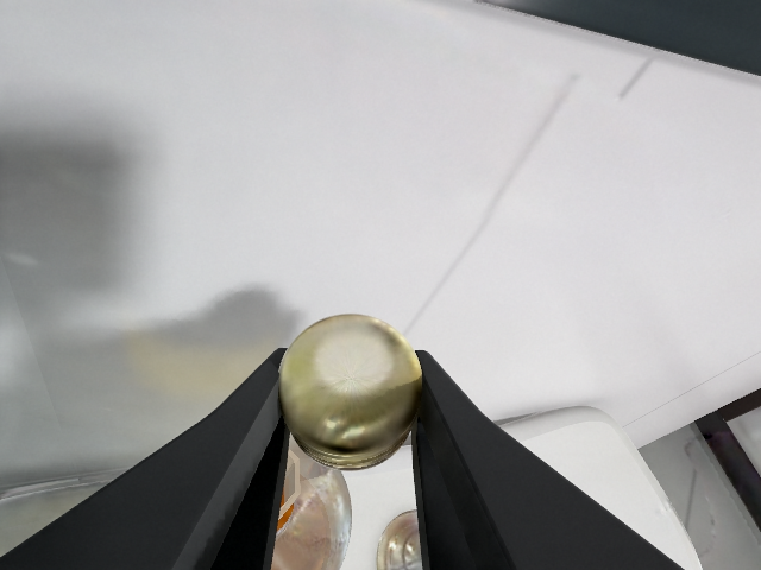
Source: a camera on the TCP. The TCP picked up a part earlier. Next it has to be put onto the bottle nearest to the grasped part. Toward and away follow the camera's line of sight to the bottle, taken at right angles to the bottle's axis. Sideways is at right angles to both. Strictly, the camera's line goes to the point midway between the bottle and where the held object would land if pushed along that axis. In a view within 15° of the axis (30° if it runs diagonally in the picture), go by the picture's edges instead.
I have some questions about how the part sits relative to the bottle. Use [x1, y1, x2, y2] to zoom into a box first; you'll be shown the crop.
[100, 250, 420, 570]
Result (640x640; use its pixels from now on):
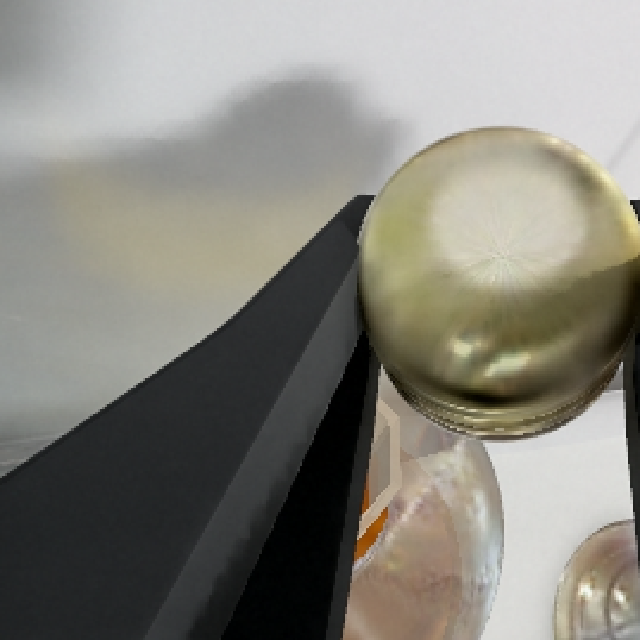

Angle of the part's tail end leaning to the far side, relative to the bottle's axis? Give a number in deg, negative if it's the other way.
-17

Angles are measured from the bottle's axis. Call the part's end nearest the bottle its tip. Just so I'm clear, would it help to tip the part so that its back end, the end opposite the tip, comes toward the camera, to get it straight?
No

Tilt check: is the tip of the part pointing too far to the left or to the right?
right

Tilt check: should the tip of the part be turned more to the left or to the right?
left

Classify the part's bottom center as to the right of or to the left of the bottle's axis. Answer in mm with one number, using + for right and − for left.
9.6

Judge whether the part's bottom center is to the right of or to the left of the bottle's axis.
Right

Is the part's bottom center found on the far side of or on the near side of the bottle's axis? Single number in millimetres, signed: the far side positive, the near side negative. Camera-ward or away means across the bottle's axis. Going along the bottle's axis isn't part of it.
12.6

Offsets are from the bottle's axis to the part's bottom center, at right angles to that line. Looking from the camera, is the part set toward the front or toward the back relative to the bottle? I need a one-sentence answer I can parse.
It is set toward the back.

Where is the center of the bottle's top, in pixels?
(316, 454)

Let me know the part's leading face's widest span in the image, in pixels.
261

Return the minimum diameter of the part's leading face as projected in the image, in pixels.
257

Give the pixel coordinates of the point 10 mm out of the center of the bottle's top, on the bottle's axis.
(329, 429)

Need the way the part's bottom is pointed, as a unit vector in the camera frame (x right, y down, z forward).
[-0.07, 0.44, 0.89]

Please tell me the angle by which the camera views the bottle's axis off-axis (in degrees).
18

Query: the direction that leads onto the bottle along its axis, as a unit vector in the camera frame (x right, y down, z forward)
[-0.33, 0.58, 0.74]

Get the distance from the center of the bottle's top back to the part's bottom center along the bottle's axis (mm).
35.0

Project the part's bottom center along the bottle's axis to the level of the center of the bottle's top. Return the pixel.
(428, 411)
